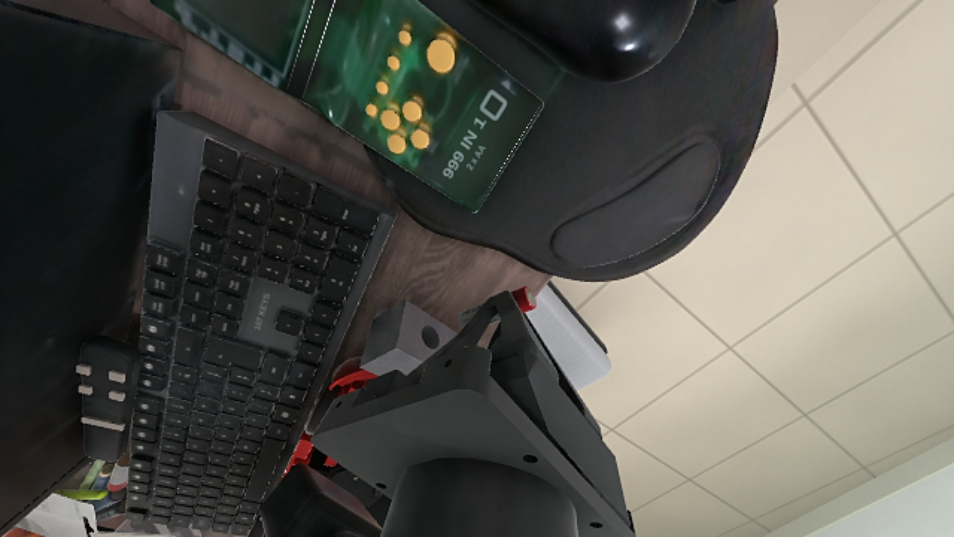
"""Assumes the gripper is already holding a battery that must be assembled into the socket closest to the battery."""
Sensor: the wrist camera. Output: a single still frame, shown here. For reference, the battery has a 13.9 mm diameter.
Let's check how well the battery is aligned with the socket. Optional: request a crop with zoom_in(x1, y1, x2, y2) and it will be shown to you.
zoom_in(400, 240, 550, 390)
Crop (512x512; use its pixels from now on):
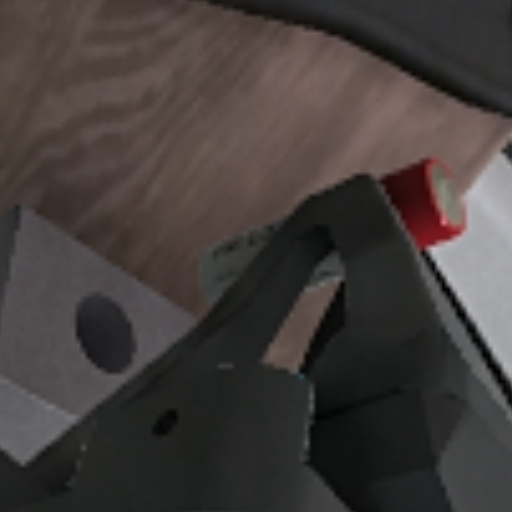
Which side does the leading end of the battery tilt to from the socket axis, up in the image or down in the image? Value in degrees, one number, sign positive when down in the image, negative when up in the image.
-5
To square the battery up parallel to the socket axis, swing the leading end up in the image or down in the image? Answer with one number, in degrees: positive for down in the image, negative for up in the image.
+5
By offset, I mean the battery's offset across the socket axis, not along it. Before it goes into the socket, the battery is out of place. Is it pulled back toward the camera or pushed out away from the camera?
Pushed out
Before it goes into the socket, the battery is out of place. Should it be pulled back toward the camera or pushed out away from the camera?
Pulled back
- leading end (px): (219, 282)
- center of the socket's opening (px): (105, 333)
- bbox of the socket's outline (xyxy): [74, 293, 135, 373]
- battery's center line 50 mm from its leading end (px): (453, 192)
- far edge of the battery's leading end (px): (237, 273)
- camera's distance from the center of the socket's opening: 20.6 cm
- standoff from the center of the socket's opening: 23.1 mm
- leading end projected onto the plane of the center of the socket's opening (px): (131, 326)
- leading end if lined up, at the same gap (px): (195, 287)
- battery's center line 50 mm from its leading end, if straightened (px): (443, 169)
